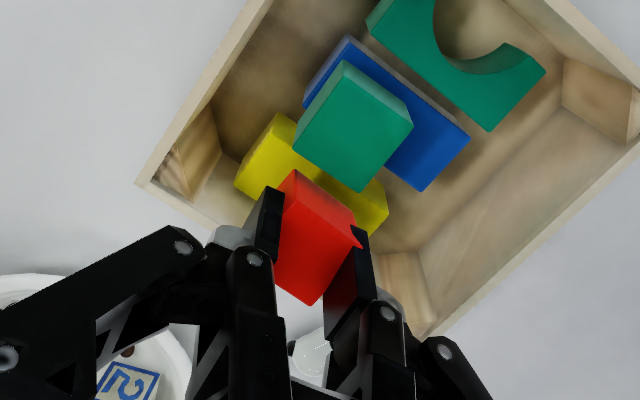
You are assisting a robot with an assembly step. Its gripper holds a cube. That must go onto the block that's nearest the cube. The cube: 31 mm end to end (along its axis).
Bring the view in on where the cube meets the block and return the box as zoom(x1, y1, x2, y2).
zoom(180, 50, 490, 360)
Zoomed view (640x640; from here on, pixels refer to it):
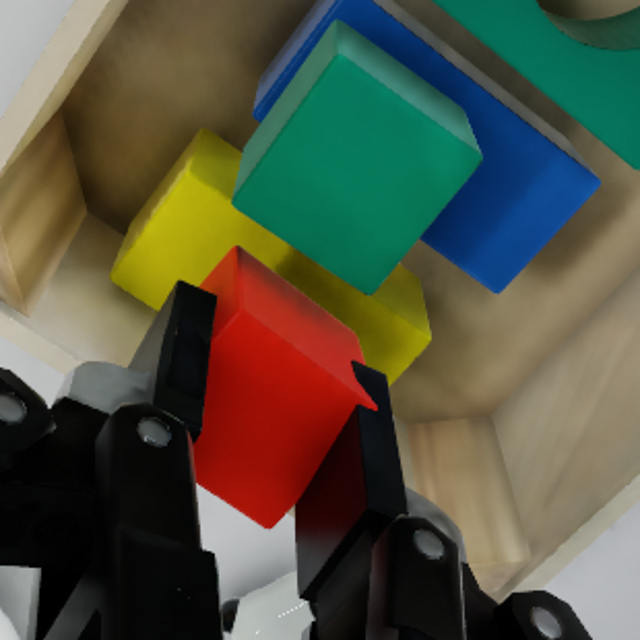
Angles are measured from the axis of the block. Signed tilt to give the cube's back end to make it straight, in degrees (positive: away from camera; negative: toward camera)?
+3°
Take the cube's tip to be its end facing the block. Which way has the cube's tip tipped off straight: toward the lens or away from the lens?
Away from the lens, by 3°.
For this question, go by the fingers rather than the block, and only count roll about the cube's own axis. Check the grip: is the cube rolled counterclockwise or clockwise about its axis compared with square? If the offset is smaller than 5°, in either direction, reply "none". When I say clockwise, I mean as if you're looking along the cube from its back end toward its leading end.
clockwise
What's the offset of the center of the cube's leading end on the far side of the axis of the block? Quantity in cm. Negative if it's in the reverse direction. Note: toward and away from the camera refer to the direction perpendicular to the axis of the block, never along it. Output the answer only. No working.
-0.2
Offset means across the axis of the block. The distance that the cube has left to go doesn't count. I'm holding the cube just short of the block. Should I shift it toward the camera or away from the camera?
I should shift it away from the camera.
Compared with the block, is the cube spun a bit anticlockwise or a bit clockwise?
clockwise
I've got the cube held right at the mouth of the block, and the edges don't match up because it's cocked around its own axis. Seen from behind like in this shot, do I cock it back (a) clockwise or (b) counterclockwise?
b
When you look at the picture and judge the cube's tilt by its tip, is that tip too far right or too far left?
The tip is too far left.
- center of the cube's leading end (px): [249, 343]
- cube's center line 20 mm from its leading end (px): [253, 394]
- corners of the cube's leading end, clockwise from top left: [235, 240], [358, 333], [261, 438], [138, 353]
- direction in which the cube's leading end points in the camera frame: [-0.07, -0.40, 0.91]
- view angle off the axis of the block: 26°
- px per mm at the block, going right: 5.0
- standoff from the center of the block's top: 1.8 cm
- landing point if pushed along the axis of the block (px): [254, 301]
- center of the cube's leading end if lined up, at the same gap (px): [267, 352]
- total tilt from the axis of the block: 6°
